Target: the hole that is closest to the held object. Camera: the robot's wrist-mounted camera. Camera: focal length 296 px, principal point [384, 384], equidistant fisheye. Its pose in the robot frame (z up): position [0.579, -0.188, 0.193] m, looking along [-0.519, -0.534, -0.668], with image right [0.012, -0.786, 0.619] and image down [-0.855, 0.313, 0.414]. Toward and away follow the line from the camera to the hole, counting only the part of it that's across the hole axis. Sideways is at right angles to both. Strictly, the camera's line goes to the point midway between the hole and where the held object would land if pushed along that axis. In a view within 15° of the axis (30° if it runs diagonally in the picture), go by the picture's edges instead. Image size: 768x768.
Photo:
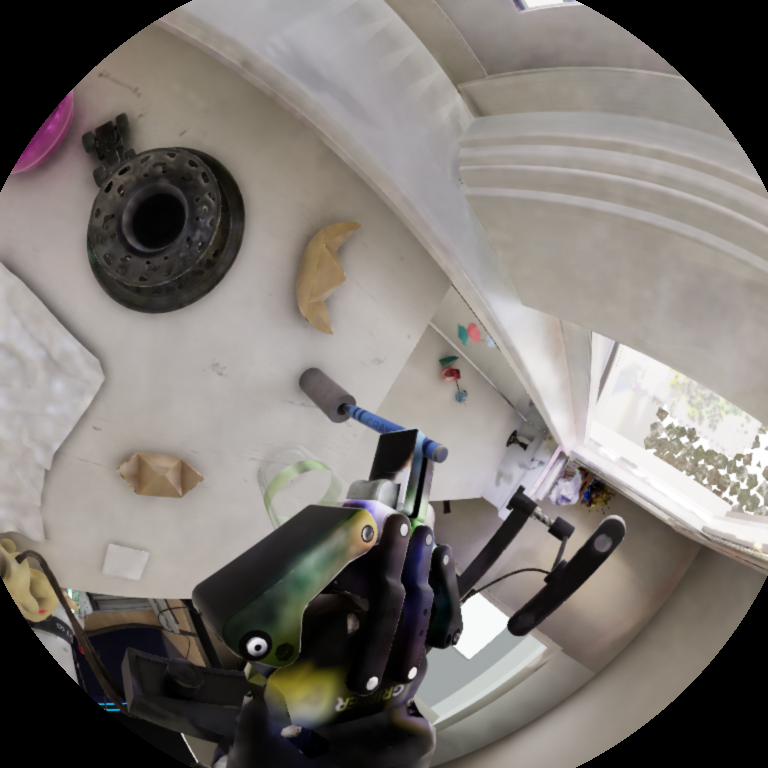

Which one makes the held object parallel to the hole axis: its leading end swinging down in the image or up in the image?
up

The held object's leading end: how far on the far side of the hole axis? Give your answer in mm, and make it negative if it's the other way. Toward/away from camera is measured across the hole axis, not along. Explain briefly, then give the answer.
Leading end at [344, 407], hole at [343, 409]
Gap along the axis ≈ 5.8 mm
Pushed straight in, it lands at [339, 402]
Its miss has a component of 6.7 px closer to the camera
Scale that way ≈ 1.11 px/mm
Offset = 6.7 / 1.11 = 6.0 mm
So: -6.0

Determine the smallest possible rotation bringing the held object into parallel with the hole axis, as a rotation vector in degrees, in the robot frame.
[1, -15, 0]

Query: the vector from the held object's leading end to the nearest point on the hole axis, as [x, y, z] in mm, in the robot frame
[-5.9, -1.9, 0.0]

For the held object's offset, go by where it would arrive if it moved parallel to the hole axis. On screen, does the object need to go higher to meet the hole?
No

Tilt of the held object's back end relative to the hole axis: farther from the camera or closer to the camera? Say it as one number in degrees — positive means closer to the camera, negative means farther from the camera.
13

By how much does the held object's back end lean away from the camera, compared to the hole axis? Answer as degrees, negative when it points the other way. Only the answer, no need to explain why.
-13
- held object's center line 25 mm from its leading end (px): [366, 418]
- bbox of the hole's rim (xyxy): [337, 403, 348, 415]
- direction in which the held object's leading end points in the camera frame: [-0.58, -0.18, 0.79]
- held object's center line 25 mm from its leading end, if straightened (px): [367, 427]
